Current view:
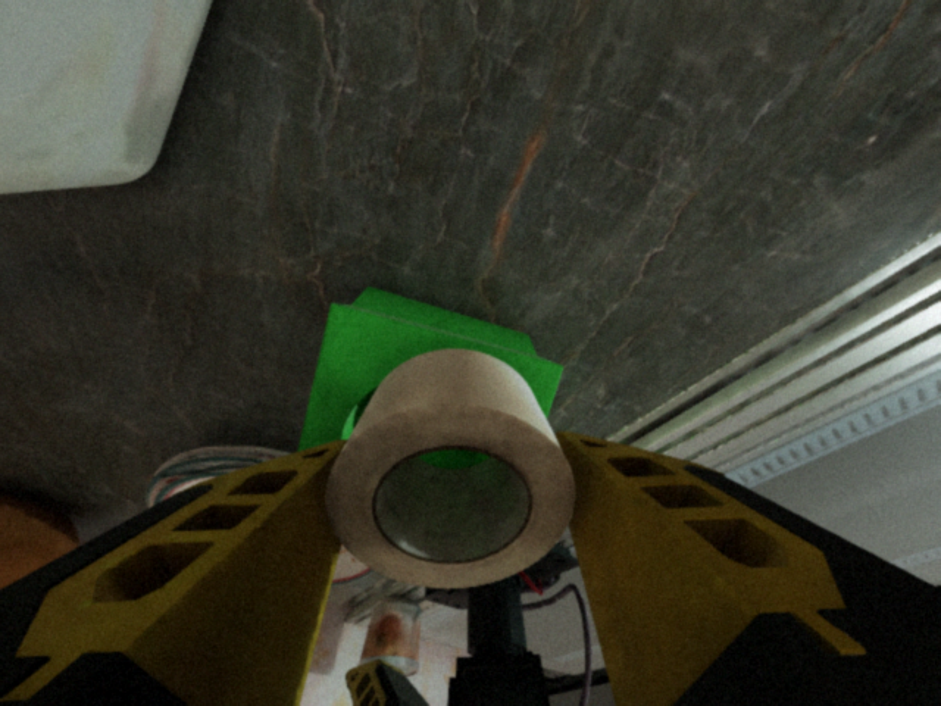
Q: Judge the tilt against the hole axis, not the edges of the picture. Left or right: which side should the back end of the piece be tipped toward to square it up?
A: Right
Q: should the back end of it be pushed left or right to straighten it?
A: right
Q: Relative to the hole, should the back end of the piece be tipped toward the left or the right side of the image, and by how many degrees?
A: Toward the right side, 8 degrees
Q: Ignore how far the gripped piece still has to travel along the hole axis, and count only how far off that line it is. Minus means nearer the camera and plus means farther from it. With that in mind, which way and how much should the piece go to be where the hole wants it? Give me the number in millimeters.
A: +12 mm
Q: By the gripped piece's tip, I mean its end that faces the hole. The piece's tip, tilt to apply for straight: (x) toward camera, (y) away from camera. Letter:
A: y
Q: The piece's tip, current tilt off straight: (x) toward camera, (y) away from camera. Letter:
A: x
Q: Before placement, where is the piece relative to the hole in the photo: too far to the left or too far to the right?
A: It's too far to the right.
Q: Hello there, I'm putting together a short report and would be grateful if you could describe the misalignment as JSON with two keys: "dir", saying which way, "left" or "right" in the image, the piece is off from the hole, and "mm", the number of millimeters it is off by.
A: {"dir": "right", "mm": 14}
